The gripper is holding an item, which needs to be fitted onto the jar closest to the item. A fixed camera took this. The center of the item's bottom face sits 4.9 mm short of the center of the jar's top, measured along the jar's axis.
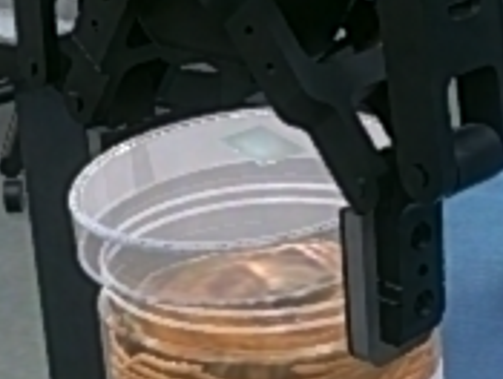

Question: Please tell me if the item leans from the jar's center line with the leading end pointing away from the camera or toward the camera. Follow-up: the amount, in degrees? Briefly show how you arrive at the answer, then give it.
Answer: If it were straight, the item would be seen about 68° from end-on
It's seen about 66° from end-on
Its upper end leans 68 - 66 = 2° toward the camera, so its leading end points away from the camera
=> away, 2°
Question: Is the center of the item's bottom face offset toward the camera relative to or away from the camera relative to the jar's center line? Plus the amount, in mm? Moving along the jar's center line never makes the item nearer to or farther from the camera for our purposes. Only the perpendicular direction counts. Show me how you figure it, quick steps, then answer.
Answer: Leading end at [253, 225], jar at [267, 241]
Gap along the axis ≈ 4.9 mm
Pushed straight on, it lands at [255, 244]
Its miss has a component of 2.6 px toward the camera
Scale that way ≈ 1.6 px/mm
Offset = 2.6 / 1.6 = 1.6 mm
=> toward, 1.6 mm
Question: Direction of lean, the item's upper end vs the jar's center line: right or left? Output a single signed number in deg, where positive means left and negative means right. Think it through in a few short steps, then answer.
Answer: Leading end at [253, 225]
10 mm back along its center line: [248, 187]
If it were straight, that would be at [250, 186]
The difference has a component of 2.7 px left
At about 4.27 px/mm, that's 2.7 / 4.27 = 0.6 mm
Its upper end leans asin(0.6 / 10) = 3° that way, so its leading end points right
=> 3
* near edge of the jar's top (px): [272, 312]
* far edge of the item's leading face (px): [249, 160]
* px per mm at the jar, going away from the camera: 1.6
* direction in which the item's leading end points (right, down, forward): [0.09, 0.90, 0.42]
